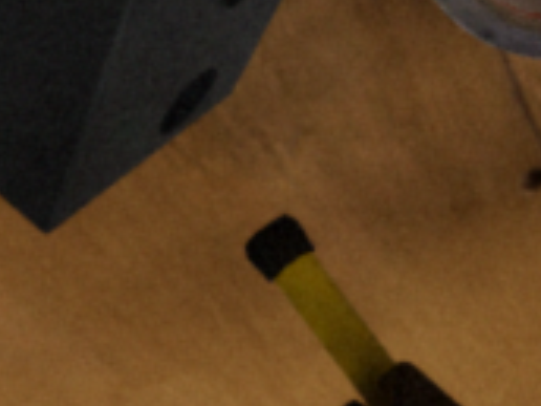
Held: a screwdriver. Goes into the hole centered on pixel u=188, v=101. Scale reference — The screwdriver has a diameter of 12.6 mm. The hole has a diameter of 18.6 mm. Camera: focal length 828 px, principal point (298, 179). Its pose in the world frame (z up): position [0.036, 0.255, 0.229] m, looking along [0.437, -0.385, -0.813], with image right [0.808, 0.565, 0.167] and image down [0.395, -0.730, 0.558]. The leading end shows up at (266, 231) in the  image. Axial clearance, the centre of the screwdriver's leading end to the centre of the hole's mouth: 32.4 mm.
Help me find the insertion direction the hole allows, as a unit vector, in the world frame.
[-0.83, 0.00, -0.56]
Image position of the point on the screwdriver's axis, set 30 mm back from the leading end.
(358, 353)
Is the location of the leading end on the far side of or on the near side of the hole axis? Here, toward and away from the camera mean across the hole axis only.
Near side
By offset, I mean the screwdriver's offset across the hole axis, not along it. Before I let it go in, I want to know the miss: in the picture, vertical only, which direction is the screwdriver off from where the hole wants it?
Down
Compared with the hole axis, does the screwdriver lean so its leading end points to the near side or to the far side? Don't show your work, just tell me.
Far side
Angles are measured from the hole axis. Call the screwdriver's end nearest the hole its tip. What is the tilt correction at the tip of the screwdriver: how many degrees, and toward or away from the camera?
7° toward the camera
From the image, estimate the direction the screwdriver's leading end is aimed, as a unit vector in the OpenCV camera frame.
[-0.60, -0.77, 0.21]
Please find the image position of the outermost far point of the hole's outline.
(195, 108)
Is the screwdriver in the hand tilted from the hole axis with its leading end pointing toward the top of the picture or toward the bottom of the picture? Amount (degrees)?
Up, 12 degrees
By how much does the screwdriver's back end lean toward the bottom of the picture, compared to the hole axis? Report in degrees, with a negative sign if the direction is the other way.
12
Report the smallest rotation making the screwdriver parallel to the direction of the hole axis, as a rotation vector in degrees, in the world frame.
[-5, 11, 7]
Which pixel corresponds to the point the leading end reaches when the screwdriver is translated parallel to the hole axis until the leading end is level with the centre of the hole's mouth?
(145, 129)
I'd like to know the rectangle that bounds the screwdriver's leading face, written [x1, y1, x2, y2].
[242, 212, 290, 249]
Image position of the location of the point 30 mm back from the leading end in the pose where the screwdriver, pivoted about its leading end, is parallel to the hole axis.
(382, 328)
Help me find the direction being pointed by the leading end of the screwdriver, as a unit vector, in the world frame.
[-0.70, 0.14, -0.70]
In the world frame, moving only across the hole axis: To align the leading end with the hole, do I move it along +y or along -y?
+y
